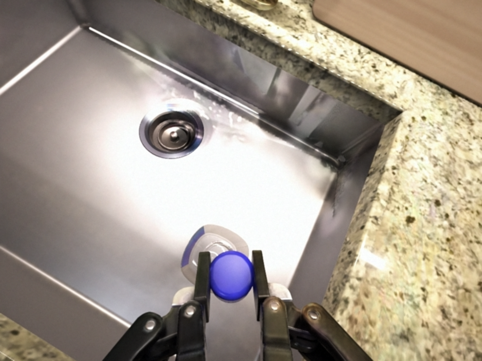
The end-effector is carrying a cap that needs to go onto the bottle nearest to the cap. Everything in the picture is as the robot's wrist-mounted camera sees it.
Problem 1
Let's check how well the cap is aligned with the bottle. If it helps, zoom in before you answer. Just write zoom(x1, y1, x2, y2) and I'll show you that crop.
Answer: zoom(170, 230, 300, 360)
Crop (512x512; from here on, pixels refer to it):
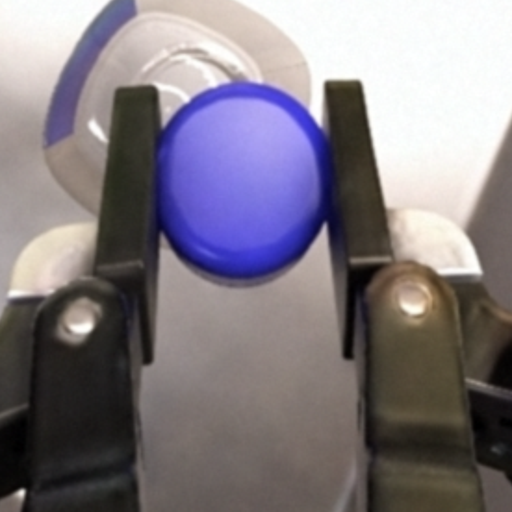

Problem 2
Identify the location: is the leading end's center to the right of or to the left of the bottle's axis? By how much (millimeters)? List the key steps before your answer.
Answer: Leading end at (241,194), bottle at (195,111)
Gap along the axis ≈ 21.2 mm
Pushed straight on, it lands at (231,184)
Its miss has a component of 38.3 px right
Scale that way ≈ 4.86 px/mm
Offset = 38.3 / 4.86 = 7.9 mm
Answer: Right, 7.9 mm

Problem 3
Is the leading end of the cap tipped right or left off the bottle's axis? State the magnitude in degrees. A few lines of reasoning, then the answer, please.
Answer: Leading end at (241,194)
20 mm back along its center line: (242,173)
If it were straight, that would be at (252,207)
The difference has a component of 10.4 px left
At about 6.19 px/mm, that's 10.4 / 6.19 = 1.7 mm
Its back end leans asin(1.7 / 20) = 5° that way, so its leading end points right
Answer: Right, 5°

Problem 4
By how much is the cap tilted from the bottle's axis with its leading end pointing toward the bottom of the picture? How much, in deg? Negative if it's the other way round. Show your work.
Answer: Leading end at (241,194)
20 mm back along its center line: (242,173)
If it were straight, that would be at (252,207)
The difference has a component of 34.1 px toward the top of the picture
At about 6.73 px/mm, that's 34.1 / 6.73 = 5.1 mm
Its back end leans asin(5.1 / 20) = 15° that way, so its leading end points toward the bottom of the picture
Answer: +15

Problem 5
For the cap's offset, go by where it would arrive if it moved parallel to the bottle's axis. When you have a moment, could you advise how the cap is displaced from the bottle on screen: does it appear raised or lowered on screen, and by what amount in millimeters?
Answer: Lowered, 14.1 mm

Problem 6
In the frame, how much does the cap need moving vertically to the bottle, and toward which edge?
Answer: 14.1 mm, toward the top edge
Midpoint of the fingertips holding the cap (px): (239,121)
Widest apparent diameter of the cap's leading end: 178 px
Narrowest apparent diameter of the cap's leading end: 165 px
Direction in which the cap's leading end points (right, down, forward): [-0.04, 0.55, 0.84]
